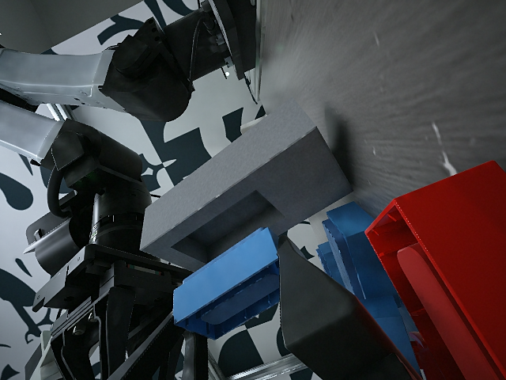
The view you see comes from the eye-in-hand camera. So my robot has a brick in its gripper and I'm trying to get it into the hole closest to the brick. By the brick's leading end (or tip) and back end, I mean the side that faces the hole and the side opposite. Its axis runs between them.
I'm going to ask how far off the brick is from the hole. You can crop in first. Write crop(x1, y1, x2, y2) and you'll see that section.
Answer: crop(110, 140, 350, 380)
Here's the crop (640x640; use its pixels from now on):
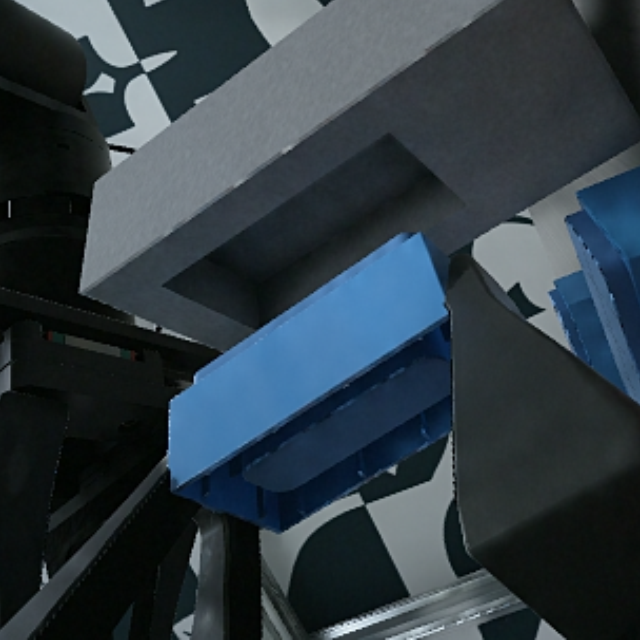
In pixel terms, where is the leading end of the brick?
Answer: (333, 330)
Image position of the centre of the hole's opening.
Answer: (316, 245)
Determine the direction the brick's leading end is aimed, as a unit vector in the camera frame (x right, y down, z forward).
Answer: [-0.22, -0.57, 0.79]
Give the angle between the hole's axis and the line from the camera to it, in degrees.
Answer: 53°
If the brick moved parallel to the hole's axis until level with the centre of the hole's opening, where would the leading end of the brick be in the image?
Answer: (319, 255)
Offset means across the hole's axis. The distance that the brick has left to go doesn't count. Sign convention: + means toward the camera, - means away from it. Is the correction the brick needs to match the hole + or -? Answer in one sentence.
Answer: The correction is +.
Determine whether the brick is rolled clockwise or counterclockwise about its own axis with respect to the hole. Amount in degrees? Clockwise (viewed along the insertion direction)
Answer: clockwise, 1°
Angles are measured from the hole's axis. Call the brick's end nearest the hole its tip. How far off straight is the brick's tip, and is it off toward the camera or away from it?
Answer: 7°, away from the camera
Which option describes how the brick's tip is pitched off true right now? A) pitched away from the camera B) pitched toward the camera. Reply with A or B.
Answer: A
